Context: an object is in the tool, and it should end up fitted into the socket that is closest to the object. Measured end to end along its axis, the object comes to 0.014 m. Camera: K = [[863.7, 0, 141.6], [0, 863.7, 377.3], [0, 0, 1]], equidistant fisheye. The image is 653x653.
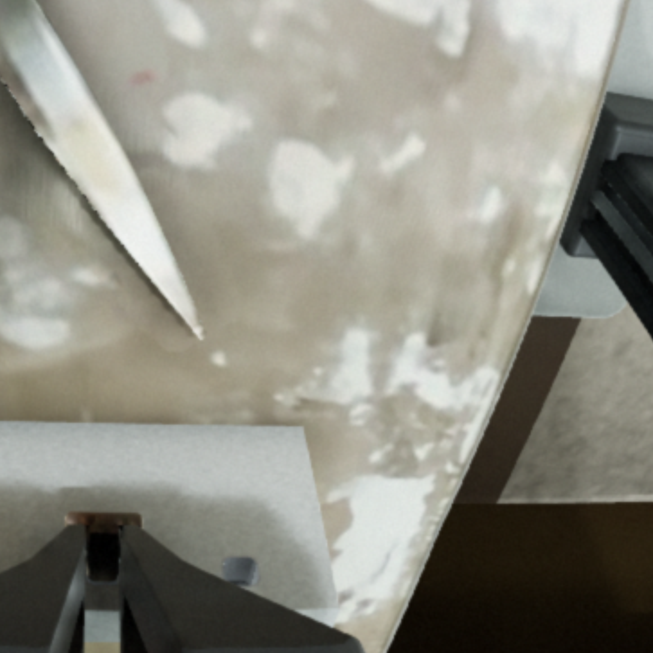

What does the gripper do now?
Swing the object's rear end 7° towards the camera, pivoting on its leading end. Shift the object 5 mm away from the camera. Then slide it straight in.
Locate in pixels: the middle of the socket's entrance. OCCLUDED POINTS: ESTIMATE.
(103, 570)
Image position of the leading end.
(102, 573)
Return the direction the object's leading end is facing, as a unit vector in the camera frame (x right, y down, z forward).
[-0.06, 0.81, 0.58]
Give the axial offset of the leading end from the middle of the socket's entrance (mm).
6
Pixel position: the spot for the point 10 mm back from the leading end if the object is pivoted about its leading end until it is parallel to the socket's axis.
(103, 542)
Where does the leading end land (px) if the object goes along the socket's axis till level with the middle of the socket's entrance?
(101, 591)
